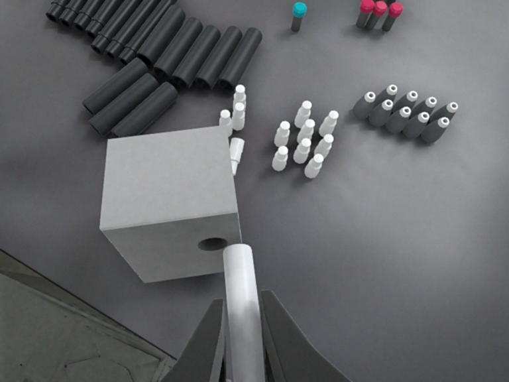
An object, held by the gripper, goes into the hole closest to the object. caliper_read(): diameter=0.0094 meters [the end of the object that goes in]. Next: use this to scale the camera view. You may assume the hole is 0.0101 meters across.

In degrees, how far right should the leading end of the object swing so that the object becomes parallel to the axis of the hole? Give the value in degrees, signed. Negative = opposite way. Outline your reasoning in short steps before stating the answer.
Leading end at x=237, y=249
30 mm back along its center line: x=247, y=345
If it were straight, that would be at x=249, y=345
The difference has a component of 1.9 px left
At about 3.48 px/mm, that's 1.9 / 3.48 = 0.5 mm
Its tail end leans asin(0.5 / 30) = 1° that way, so its leading end points right
So: -1

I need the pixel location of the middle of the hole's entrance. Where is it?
x=212, y=244

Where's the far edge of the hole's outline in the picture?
x=213, y=250

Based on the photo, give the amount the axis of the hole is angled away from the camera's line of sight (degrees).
65°

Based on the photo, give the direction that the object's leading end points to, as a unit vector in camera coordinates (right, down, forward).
[-0.12, -0.83, 0.54]

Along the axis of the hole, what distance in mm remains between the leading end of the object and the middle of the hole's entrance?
2.9 mm

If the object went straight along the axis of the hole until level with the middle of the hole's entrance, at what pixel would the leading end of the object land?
x=236, y=242

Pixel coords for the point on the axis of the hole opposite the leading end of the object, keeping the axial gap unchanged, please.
x=213, y=252
